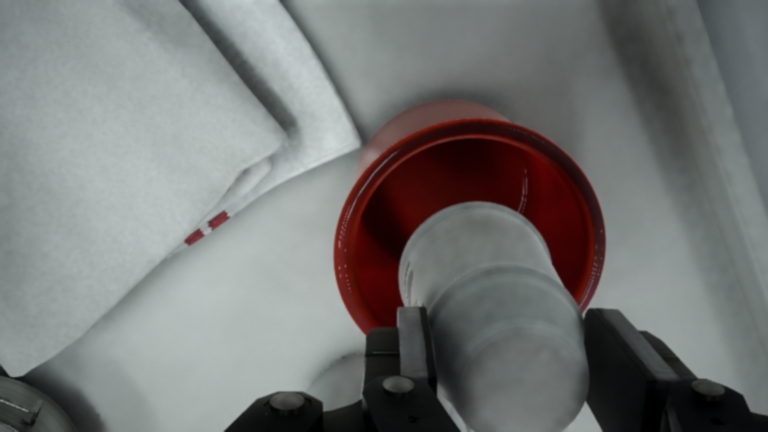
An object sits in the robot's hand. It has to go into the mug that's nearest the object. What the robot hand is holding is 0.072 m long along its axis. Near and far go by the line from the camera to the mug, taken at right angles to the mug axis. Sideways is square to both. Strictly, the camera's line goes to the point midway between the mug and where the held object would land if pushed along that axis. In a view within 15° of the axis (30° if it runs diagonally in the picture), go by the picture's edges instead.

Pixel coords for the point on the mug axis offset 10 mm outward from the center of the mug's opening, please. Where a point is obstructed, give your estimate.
[473, 267]
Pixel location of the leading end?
[474, 275]
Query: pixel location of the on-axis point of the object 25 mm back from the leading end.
[487, 306]
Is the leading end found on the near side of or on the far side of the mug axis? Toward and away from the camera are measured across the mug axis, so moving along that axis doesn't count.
Near side
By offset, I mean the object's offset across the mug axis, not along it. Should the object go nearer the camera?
No
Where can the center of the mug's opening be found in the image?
[469, 255]
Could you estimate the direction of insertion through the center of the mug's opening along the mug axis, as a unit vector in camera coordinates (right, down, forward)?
[-0.04, -0.32, 0.95]
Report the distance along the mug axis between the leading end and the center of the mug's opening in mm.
25.8 mm
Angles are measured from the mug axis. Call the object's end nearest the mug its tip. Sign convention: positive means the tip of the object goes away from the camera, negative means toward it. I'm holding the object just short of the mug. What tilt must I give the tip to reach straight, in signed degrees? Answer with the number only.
-4
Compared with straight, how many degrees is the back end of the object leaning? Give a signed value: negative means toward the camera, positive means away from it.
-4°
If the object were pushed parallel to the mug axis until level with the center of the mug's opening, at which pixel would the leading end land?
[462, 244]
